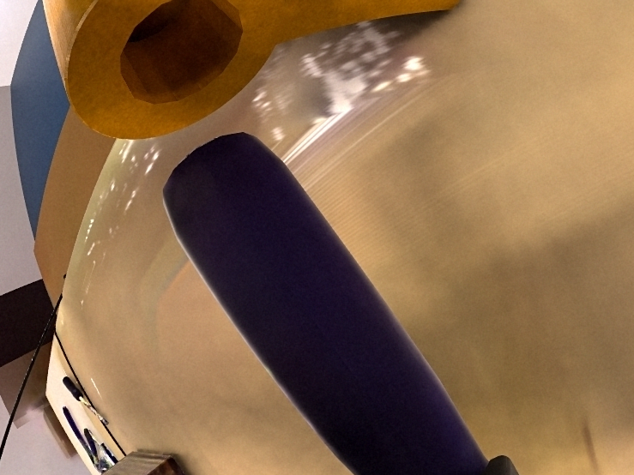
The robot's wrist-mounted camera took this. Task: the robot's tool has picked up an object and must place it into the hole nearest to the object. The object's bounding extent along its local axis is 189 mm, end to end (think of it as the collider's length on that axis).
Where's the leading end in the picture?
x=205, y=163

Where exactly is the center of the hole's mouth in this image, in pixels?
x=183, y=51

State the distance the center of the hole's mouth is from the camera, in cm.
7.3 cm

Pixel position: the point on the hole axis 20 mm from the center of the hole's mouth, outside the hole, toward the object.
x=230, y=111

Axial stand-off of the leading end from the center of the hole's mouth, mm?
19 mm

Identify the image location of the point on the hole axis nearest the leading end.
x=227, y=109

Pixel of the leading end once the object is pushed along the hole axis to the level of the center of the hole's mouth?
x=165, y=103

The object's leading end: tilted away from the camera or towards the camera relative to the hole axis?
Towards

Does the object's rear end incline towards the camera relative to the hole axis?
No

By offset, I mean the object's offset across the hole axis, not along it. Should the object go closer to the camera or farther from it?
Closer

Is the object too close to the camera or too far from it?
Too far
